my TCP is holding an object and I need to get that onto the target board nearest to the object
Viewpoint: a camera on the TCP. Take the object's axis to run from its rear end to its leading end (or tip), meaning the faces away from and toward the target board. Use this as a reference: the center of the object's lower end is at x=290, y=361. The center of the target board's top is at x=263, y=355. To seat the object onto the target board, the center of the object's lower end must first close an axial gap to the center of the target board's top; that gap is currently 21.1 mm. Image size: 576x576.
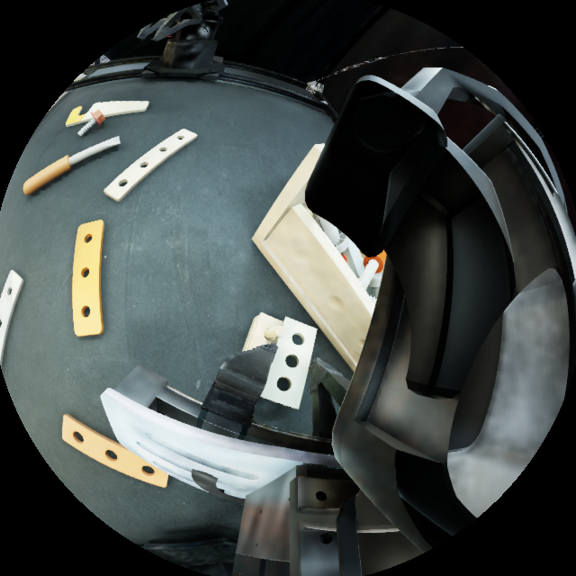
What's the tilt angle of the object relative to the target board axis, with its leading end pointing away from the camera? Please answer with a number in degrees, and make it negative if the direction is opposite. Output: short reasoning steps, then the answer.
Leading end at x=290, y=361
10 mm back along its center line: x=294, y=358
If it were straight, that would be at x=296, y=362
The difference has a component of 1.8 px closer to the camera
At about 1.17 px/mm, that's 1.8 / 1.17 = 1.5 mm
Its rear end leans asin(1.5 / 10) = 9° that way, so its leading end points farther from the camera
Final answer: 9
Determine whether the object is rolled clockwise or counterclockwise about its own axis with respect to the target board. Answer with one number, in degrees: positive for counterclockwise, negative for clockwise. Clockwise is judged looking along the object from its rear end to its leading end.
-3
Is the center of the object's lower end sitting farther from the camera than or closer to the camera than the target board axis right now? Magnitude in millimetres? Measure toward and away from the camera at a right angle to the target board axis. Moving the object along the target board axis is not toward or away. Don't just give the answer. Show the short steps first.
Leading end at x=290, y=361, target board at x=263, y=355
Gap along the axis ≈ 21.1 mm
Pushed straight on, it lands at x=279, y=360
Its miss has a component of 16.3 px farther from the camera
Scale that way ≈ 1.07 px/mm
Offset = 16.3 / 1.07 = 15.2 mm
Final answer: 15.2 mm farther
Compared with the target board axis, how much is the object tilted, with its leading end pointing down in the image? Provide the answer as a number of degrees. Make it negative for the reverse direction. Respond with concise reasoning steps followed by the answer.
Leading end at x=290, y=361
10 mm back along its center line: x=294, y=358
If it were straight, that would be at x=296, y=362
The difference has a component of 3.4 px up in the image
At about 1.3 px/mm, that's 3.4 / 1.3 = 2.6 mm
Its rear end leans asin(2.6 / 10) = 15° that way, so its leading end points down in the image
Final answer: 15
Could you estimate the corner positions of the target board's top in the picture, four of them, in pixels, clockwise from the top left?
x=261, y=311, x=290, y=324, x=266, y=398, x=233, y=388
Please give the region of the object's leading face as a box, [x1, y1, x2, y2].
[258, 318, 315, 409]
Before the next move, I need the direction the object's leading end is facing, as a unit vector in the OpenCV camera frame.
[-0.30, 0.54, 0.78]
